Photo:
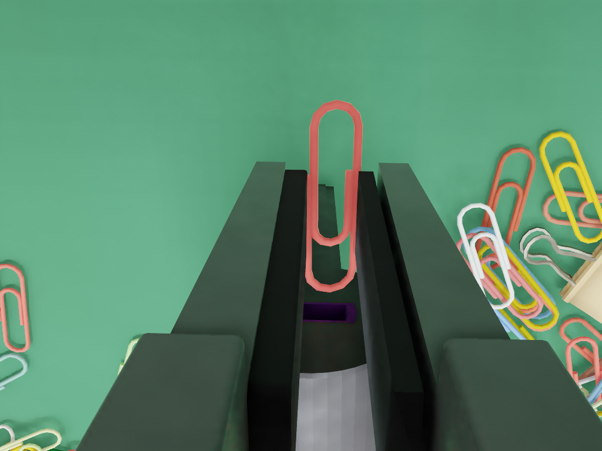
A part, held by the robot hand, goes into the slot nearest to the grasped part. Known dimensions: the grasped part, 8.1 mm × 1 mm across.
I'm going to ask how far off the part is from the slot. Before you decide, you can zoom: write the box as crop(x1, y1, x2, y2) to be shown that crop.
crop(160, 60, 440, 340)
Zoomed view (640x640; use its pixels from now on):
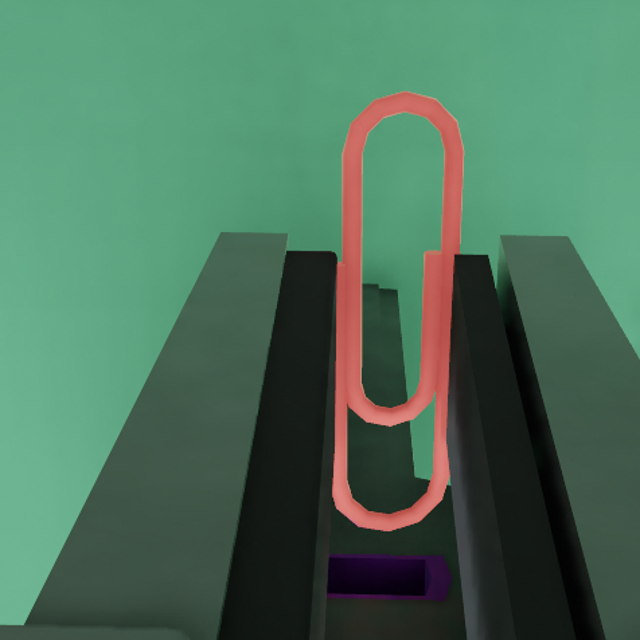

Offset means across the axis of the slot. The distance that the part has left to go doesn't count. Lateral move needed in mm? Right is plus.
-3 mm

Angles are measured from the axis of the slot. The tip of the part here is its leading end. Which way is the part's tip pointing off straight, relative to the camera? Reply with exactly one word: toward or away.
toward

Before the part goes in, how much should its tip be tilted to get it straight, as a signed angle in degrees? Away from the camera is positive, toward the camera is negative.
+6°

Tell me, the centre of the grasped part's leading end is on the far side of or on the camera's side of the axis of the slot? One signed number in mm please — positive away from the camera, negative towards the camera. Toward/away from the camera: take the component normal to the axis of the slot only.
0

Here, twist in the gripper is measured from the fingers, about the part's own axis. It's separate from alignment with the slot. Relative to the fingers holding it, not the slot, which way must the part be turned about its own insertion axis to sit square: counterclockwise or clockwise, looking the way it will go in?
Clockwise

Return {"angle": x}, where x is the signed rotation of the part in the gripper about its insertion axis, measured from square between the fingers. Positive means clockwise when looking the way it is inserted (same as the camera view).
{"angle": -14}

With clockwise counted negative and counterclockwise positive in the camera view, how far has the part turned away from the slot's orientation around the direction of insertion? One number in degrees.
+15°

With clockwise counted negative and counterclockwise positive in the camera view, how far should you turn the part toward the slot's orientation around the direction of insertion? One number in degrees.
-15°

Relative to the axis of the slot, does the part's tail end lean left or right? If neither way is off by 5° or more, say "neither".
neither
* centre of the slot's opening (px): (344, 575)
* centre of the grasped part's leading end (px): (389, 531)
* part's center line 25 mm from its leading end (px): (396, 138)
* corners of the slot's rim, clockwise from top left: (261, 555), (431, 559), (432, 596), (254, 591)
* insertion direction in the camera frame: [0.01, 0.91, 0.41]
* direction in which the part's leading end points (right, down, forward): [0.00, 0.95, 0.32]
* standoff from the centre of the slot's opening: 3 mm
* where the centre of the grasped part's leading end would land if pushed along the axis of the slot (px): (388, 576)
